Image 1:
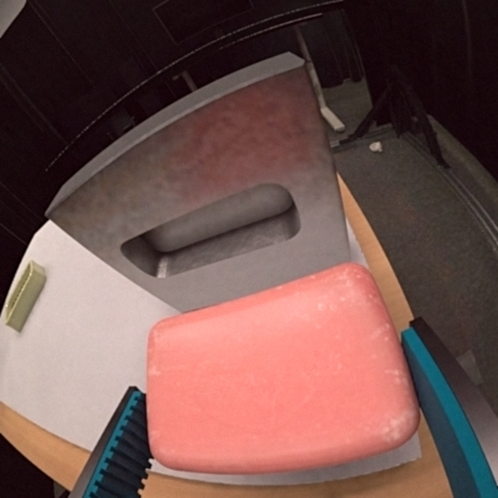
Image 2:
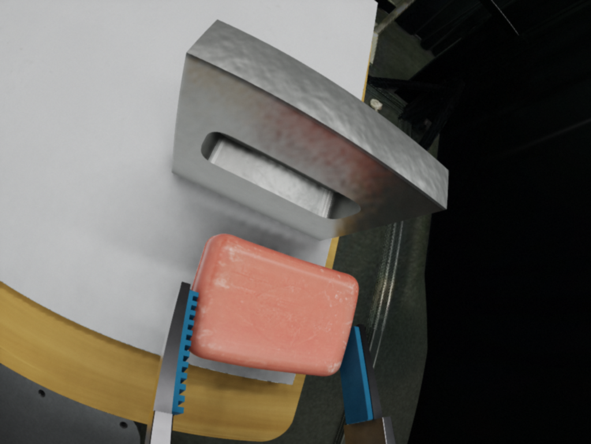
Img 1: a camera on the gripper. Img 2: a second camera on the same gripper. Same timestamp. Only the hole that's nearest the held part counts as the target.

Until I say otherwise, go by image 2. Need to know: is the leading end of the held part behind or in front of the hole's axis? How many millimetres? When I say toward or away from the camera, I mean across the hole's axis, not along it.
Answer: behind, 11.9 mm

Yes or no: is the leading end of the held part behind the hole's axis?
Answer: yes

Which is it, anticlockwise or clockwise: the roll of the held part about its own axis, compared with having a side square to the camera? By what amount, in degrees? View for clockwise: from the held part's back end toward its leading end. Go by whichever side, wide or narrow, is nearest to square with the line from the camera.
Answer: clockwise, 23.8°

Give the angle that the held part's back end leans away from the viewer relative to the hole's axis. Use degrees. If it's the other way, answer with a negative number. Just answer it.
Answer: +2.2

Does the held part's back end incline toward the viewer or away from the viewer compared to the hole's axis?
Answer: away

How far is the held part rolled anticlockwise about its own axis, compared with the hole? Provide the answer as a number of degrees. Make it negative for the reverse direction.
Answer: -1.5

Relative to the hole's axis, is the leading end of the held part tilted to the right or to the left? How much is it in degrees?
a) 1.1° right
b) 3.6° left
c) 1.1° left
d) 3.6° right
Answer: b

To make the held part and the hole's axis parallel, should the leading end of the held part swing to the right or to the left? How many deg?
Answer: right, 3.6°
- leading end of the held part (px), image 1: (253, 304)
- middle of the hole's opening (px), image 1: (202, 240)
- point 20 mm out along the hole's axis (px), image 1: (199, 282)
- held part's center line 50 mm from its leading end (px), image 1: (277, 454)
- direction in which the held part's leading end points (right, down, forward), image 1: [-0.13, -0.77, 0.62]
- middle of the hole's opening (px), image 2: (280, 181)
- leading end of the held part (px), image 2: (288, 256)
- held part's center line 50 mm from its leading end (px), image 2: (262, 357)
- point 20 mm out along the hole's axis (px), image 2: (267, 218)
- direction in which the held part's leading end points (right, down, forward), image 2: [0.24, -0.93, 0.29]
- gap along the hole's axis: 30.7 mm
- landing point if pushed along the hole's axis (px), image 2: (306, 200)
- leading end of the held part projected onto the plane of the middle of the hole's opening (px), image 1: (248, 236)

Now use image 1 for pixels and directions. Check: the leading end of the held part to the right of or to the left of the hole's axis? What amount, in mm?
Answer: right, 19.1 mm

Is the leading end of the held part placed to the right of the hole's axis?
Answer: yes
